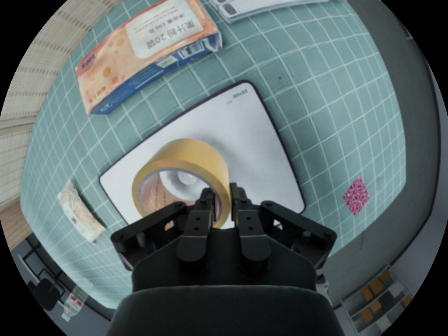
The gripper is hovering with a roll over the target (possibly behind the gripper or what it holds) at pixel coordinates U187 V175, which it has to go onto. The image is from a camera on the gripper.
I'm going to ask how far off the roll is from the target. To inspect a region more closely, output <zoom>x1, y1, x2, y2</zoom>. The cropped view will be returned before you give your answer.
<zoom>120, 130, 230, 240</zoom>
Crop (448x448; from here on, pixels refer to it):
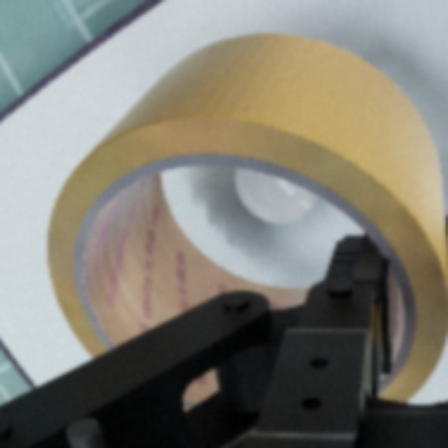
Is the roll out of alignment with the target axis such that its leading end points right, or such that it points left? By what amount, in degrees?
left, 1 deg
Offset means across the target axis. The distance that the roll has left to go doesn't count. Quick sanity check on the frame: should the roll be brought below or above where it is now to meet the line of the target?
Below
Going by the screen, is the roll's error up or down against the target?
The error is up on the screen.
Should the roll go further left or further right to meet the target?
left
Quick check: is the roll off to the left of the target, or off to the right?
It's off to the right.
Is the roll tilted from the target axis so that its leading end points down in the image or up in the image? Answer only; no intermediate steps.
up
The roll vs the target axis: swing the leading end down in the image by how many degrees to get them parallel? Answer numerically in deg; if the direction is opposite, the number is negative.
+11
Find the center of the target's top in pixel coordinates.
[275, 185]
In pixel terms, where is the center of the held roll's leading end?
[280, 188]
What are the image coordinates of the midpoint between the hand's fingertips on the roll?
[421, 263]
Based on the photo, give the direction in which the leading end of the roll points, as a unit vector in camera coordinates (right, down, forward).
[-0.01, -0.45, 0.89]
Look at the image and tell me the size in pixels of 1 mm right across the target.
3.0
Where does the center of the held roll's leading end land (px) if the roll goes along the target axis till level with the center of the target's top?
[292, 169]
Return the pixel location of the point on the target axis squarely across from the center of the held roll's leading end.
[262, 205]
